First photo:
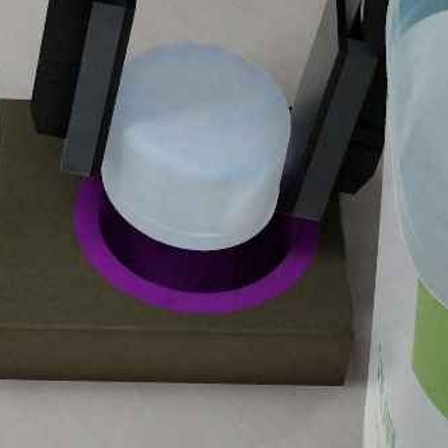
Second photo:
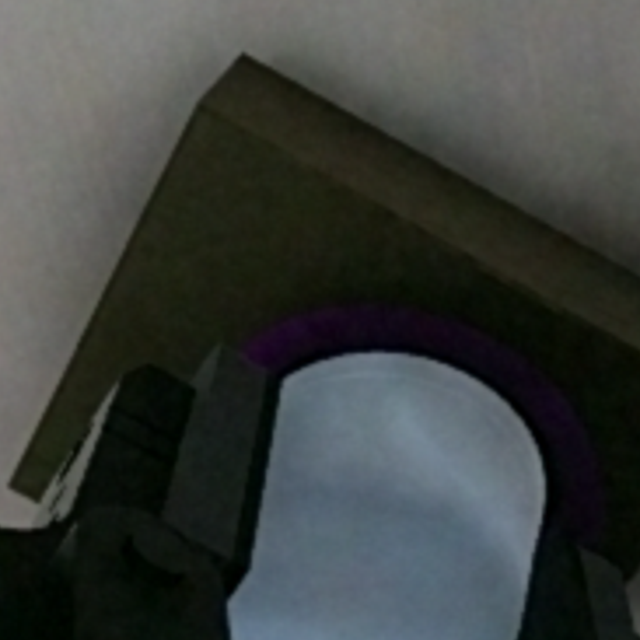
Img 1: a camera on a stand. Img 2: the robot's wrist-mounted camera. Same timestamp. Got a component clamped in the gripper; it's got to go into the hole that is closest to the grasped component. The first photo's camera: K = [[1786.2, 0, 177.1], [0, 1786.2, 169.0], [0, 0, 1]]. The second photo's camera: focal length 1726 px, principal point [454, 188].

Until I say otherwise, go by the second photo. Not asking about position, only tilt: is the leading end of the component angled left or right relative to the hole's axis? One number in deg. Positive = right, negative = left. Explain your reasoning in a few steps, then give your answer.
Leading end at [386, 483]
20 mm back along its center line: [366, 617]
If it were straight, that would be at [340, 602]
The difference has a component of 29.1 px right
At about 10.97 px/mm, that's 29.1 / 10.97 = 2.7 mm
Its rear end leans asin(2.7 / 20) = 8° that way, so its leading end points left
=> -8
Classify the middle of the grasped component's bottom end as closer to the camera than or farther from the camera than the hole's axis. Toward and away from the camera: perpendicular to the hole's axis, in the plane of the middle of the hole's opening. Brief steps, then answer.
The second photo: leading end at [386, 483], hole at [395, 489]
The first photo: leading end at [189, 180], hole at [197, 215]
Let g be the gap along the axis, d the offset away from the second photo's camera, and s the offset to the right in the second photo
s ≈ -1.1 mm
In the second photo it looks -0.3 mm out along the axis: 0.57 g + 0.82 d = -0.3
In the first photo it looks 6.2 mm out along the axis: 0.64 g - 0.74 d + 0.2 s = 6.2
Solving: g = 5.3 mm, d = -4.1 mm
=> Closer
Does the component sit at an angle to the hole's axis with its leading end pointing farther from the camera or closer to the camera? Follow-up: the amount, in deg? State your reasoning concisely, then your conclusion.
If it were straight, the component would be seen about 35° from end-on
It's seen about 37° from end-on
Its rear end leans 37 - 35 = 2° farther from the camera, so its leading end points closer to the camera
=> 2° closer
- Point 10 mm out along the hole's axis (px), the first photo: [201, 179]
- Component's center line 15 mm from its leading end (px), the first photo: [206, 124]
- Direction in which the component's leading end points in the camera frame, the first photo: [-0.20, 0.64, 0.74]
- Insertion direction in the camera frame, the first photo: [-0.06, 0.66, 0.75]
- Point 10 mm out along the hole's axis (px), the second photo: [374, 544]
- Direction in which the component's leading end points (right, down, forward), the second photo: [0.06, -0.46, 0.89]
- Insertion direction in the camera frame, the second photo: [0.17, -0.39, 0.91]
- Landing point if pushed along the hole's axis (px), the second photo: [397, 456]
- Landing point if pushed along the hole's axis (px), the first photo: [187, 199]
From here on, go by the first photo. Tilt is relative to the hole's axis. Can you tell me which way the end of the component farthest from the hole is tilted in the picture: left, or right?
Right
